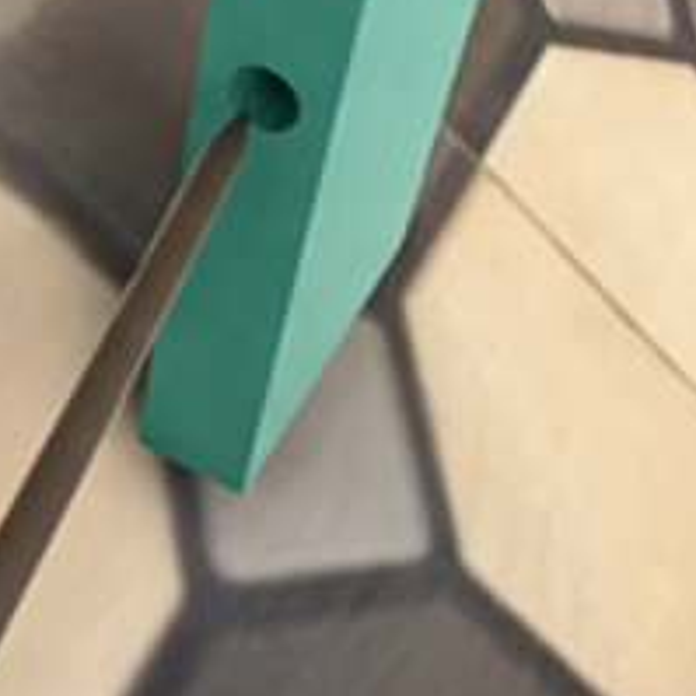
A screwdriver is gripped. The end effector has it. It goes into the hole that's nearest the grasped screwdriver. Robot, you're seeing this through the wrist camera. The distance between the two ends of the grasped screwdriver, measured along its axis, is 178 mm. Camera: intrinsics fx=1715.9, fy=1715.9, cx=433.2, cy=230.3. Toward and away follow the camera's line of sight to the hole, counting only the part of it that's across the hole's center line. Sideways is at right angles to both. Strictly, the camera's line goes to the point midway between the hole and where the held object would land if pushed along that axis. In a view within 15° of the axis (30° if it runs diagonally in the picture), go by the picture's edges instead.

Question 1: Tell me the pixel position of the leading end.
x=245, y=113
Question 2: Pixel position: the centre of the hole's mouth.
x=263, y=99
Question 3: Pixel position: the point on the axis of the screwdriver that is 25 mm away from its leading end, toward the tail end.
x=175, y=246
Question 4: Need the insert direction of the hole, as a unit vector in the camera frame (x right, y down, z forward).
[0.38, -0.63, 0.68]
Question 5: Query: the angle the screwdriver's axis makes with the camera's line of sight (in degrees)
36
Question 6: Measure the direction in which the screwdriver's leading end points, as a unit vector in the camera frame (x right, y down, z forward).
[0.18, -0.58, 0.80]
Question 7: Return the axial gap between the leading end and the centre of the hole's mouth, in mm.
3.6
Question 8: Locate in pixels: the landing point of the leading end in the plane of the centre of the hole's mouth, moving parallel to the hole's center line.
x=259, y=94
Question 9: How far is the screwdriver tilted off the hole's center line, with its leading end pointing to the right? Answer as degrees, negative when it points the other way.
-6
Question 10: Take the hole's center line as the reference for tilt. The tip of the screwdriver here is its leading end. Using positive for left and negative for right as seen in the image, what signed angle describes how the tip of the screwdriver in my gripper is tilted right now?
6°
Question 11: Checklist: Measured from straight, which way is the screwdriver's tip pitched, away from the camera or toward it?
The tip is pitched 12° away from the camera.
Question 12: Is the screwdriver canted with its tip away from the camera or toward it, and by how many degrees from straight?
Tip away from the camera, 12°
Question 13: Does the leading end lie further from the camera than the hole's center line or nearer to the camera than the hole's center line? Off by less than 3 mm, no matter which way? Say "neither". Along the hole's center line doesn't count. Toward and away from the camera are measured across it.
neither
